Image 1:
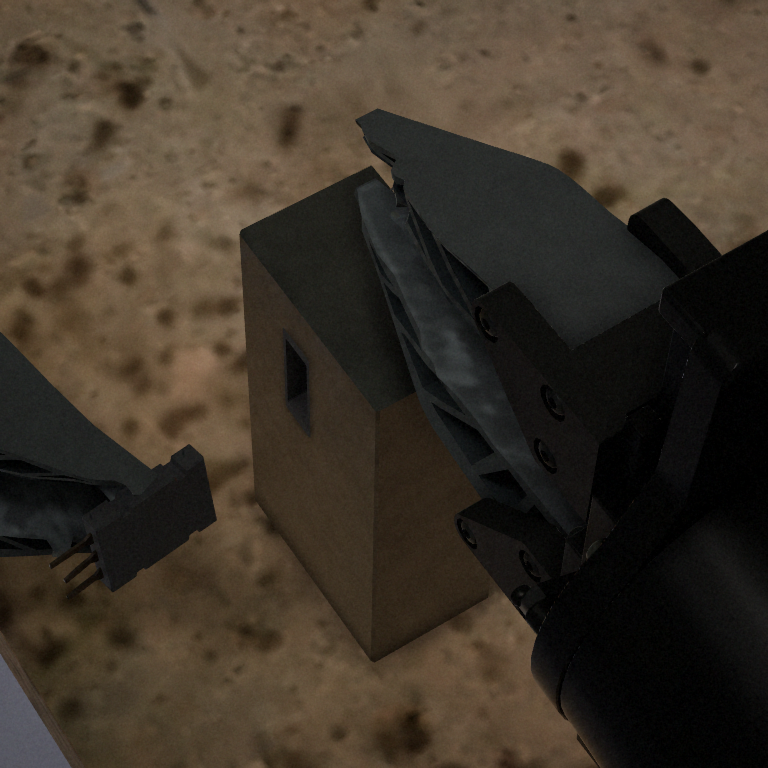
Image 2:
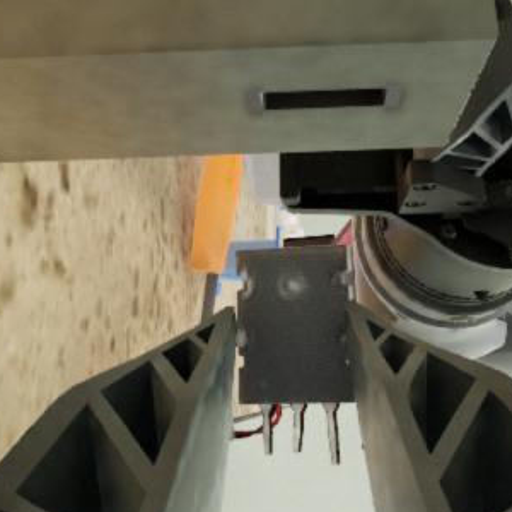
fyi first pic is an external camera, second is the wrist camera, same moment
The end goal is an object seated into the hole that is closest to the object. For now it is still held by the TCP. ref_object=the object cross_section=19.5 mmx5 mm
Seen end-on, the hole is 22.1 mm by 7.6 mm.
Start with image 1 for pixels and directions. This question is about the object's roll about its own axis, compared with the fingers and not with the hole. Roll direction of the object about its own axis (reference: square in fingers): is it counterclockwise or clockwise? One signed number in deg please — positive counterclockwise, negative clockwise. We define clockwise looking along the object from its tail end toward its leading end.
12
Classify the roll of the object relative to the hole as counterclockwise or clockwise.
counterclockwise
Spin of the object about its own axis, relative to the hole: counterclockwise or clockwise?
counterclockwise
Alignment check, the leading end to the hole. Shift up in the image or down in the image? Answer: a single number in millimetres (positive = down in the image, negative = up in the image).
-8.5
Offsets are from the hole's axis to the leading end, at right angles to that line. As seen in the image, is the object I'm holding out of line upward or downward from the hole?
downward
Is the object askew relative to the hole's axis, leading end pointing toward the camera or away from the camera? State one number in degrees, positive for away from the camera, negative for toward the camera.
4
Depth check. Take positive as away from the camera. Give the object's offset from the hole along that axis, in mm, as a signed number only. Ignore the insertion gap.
+2.4
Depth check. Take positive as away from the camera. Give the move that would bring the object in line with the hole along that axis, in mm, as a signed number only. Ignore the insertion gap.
-2.4
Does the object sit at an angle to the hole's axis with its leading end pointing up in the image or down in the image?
up
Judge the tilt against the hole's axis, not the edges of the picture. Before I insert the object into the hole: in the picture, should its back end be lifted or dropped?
Lifted
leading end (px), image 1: (203, 482)
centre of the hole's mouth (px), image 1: (296, 383)
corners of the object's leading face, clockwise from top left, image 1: (188, 443), (204, 457), (218, 520), (202, 506)
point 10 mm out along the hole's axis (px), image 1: (253, 406)
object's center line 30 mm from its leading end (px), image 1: (78, 568)
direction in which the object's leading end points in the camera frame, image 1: [0.76, -0.53, 0.38]
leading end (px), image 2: (293, 247)
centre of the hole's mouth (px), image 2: (323, 99)
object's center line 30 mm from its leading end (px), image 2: (299, 430)
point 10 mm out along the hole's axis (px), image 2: (325, 152)
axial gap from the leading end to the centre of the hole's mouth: 25.2 mm
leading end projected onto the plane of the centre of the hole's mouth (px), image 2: (290, 114)
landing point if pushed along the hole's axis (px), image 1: (314, 423)
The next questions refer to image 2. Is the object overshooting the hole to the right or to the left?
left
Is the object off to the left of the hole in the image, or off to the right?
It's off to the left.
